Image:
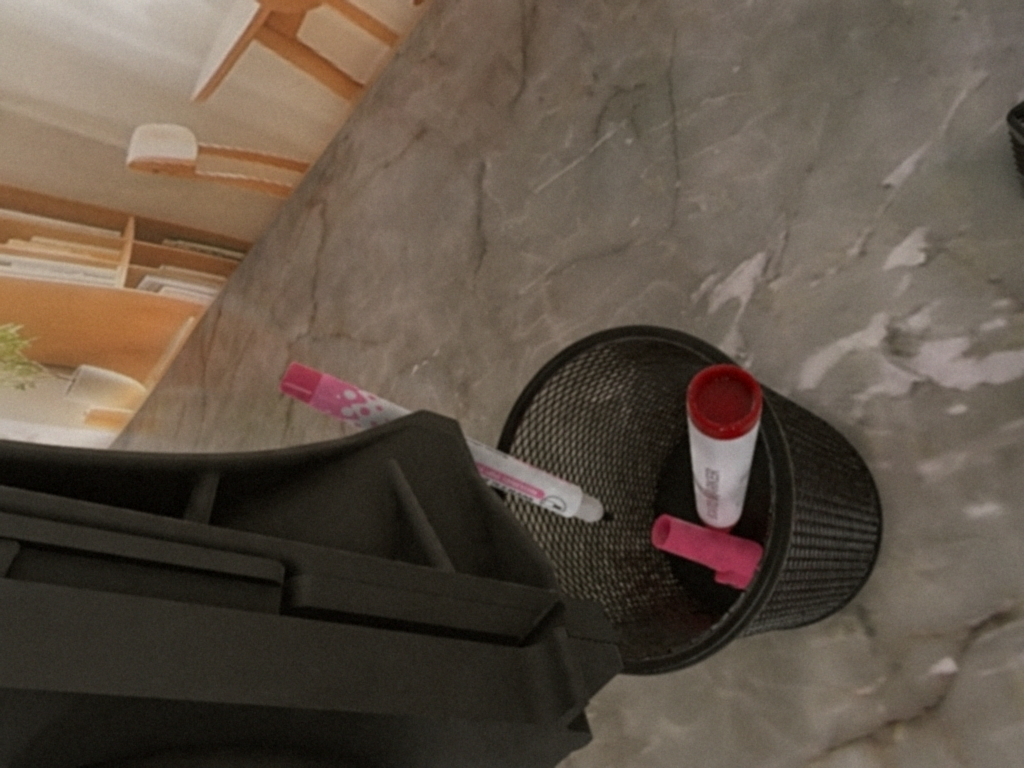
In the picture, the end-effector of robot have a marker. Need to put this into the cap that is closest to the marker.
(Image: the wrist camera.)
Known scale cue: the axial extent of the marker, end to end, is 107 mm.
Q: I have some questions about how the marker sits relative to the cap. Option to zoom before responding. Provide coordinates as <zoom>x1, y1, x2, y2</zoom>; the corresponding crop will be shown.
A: <zoom>540, 460, 710, 630</zoom>
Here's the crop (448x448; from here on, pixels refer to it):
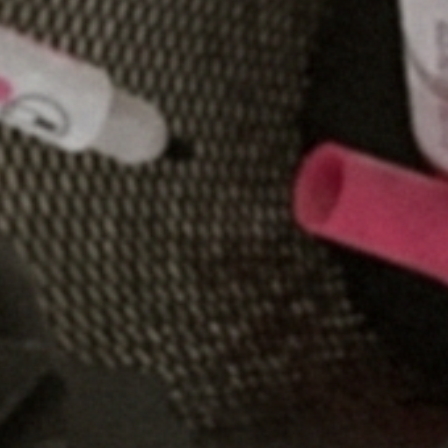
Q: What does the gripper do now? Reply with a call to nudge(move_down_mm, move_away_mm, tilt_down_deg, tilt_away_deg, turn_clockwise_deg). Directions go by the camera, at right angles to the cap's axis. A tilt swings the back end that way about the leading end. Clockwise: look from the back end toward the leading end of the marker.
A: nudge(-1.7, 0.1, 4, 1, 0)
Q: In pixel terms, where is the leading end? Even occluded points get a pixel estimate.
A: (194, 158)
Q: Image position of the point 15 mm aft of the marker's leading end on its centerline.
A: (89, 112)
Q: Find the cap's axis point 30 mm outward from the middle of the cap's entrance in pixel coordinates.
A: (107, 112)
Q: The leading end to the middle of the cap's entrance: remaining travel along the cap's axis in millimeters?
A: 17 mm
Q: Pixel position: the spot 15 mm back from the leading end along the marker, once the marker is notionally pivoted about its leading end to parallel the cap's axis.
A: (85, 120)
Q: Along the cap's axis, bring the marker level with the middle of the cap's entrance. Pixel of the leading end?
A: (316, 200)
